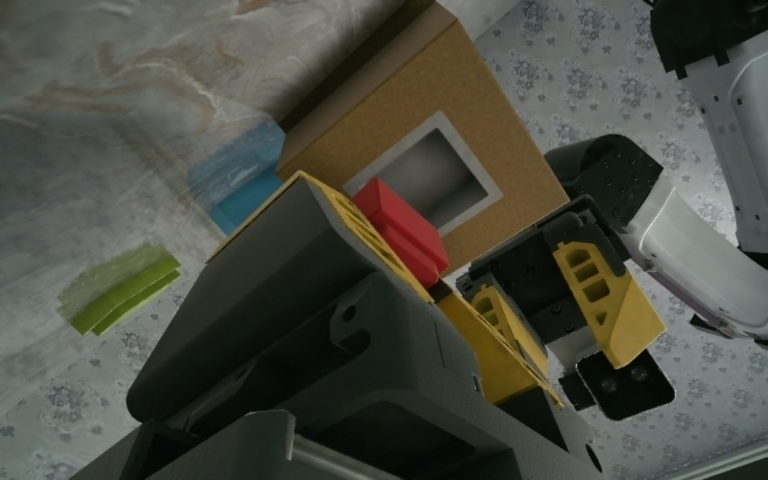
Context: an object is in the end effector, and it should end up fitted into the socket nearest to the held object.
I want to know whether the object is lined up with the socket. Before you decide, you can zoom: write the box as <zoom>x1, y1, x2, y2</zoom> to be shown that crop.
<zoom>220, 10, 580, 370</zoom>
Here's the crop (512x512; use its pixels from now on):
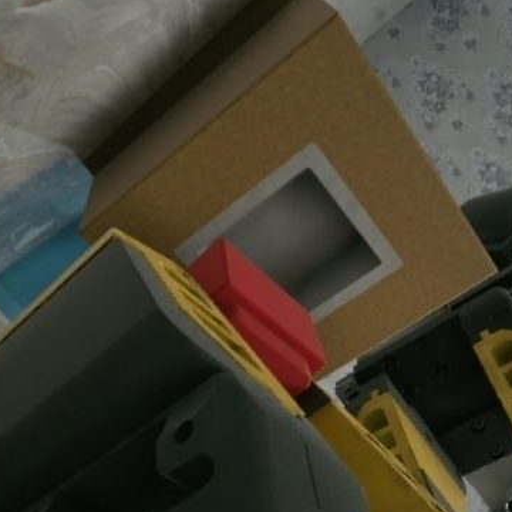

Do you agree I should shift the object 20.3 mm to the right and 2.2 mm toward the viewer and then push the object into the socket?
Not yet. Twist the object 5° clockwise, as seen from its back end. Then make that move, and guide it straight in.

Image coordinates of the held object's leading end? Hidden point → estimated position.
[220, 318]

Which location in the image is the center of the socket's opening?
[291, 257]

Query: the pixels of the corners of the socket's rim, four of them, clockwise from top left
[195, 252], [308, 165], [383, 263], [276, 334]

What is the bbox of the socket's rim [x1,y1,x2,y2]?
[195, 165, 383, 334]

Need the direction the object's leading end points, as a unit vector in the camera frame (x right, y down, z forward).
[-0.09, -0.59, 0.80]

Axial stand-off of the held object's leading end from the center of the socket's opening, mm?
17.2 mm

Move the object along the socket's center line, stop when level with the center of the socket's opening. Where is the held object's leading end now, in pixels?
[217, 280]
